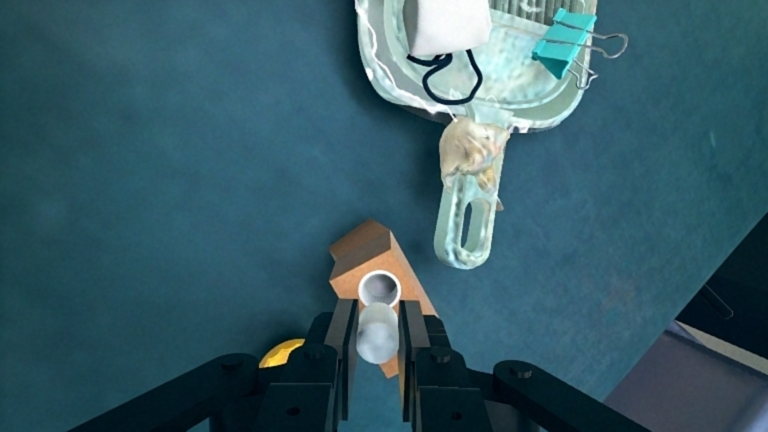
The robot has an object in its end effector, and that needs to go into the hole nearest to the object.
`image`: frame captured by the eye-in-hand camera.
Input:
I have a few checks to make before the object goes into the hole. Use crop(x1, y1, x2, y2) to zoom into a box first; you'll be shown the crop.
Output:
crop(320, 250, 430, 360)
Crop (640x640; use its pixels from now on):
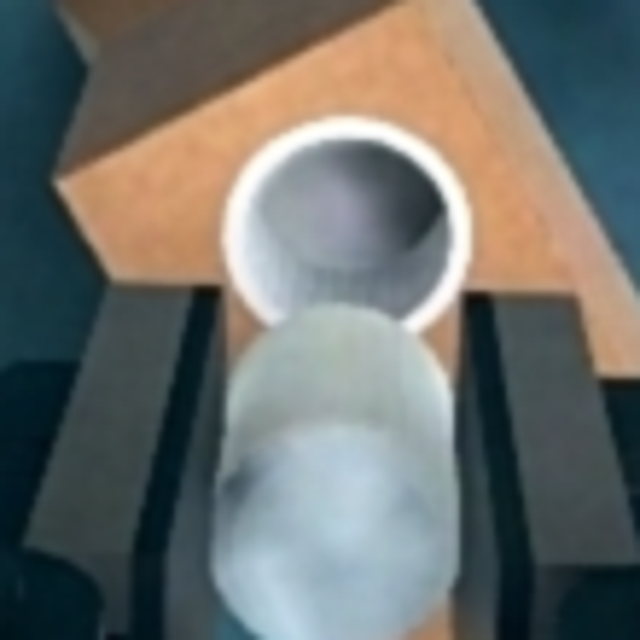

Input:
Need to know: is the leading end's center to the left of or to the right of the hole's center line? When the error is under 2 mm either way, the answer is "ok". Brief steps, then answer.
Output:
Leading end at [338, 407], hole at [347, 236]
Gap along the axis ≈ 26.1 mm
Pushed straight in, it lands at [343, 257]
Its miss has a component of 3.0 px left
Scale that way ≈ 13.35 px/mm
Offset = 3.0 / 13.35 = 0.2 mm
Answer: ok

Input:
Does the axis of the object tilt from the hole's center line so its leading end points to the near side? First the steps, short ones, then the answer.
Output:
Leading end at [338, 407]
20 mm back along its center line: [334, 539]
If it were straight, that would be at [333, 557]
The difference has a component of 17.6 px to the near side
At about 16.08 px/mm, that's 17.6 / 16.08 = 1.1 mm
Its back end leans asin(1.1 / 20) = 3° that way, so its leading end points to the far side
Answer: no

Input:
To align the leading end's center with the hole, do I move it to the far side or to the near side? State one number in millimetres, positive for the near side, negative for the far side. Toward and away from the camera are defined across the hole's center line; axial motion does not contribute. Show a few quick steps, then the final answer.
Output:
Leading end at [338, 407], hole at [347, 236]
Gap along the axis ≈ 26.1 mm
Pushed straight in, it lands at [343, 257]
Its miss has a component of 20.4 px to the far side
Scale that way ≈ 12.62 px/mm
Offset = 20.4 / 12.62 = 1.6 mm
Answer: 1.6

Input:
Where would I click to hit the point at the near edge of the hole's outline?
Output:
[351, 136]

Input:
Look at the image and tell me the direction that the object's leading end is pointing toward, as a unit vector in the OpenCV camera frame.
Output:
[0.00, -0.15, 0.99]

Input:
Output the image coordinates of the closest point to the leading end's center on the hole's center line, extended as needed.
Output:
[342, 384]
